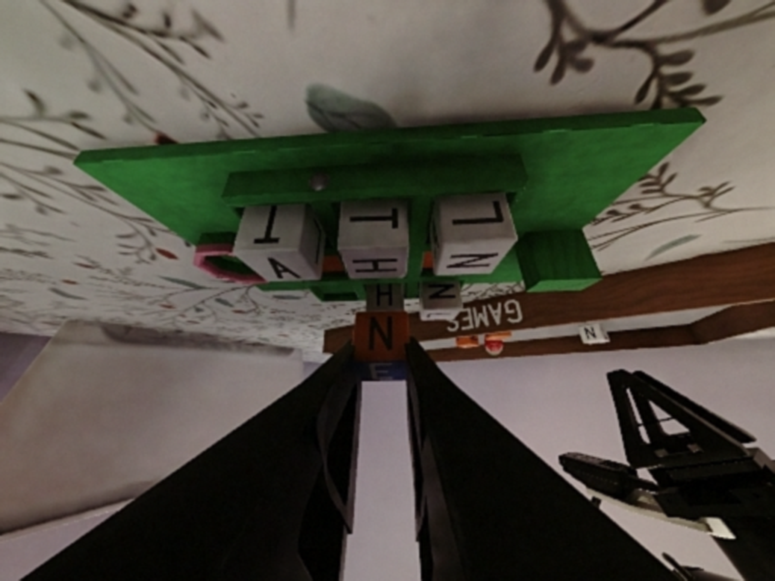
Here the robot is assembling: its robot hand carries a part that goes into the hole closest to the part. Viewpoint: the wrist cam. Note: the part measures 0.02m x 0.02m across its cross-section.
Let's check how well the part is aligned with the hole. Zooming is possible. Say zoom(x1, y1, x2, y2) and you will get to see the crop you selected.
zoom(290, 230, 460, 400)
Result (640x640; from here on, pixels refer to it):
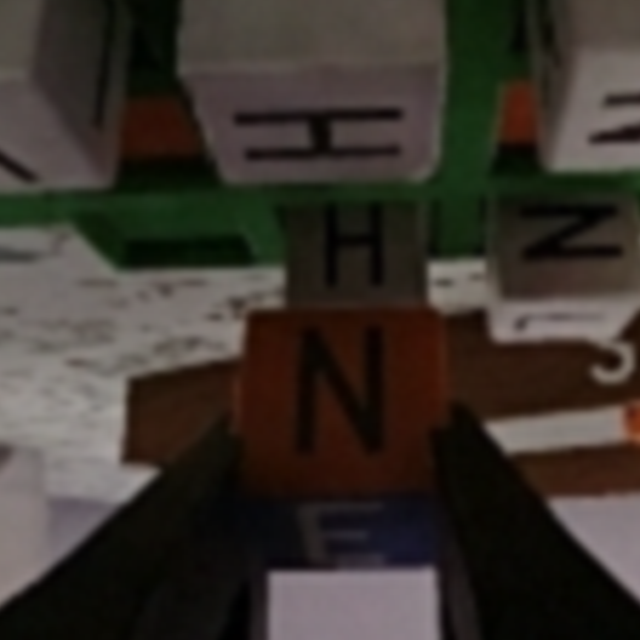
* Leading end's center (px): (347,356)
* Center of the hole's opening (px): (346,143)
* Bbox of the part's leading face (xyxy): [243, 299, 441, 404]
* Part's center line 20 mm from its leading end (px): (345,535)
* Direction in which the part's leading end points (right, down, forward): [0.00, -0.74, 0.67]
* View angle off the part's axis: 56.6°
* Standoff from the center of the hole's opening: 26.3 mm
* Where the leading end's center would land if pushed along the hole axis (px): (346,144)
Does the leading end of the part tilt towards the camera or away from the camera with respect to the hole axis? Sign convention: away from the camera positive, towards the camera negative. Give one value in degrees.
19.3
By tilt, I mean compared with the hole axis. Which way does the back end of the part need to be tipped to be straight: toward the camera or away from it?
The back end needs to be tipped away from the camera.
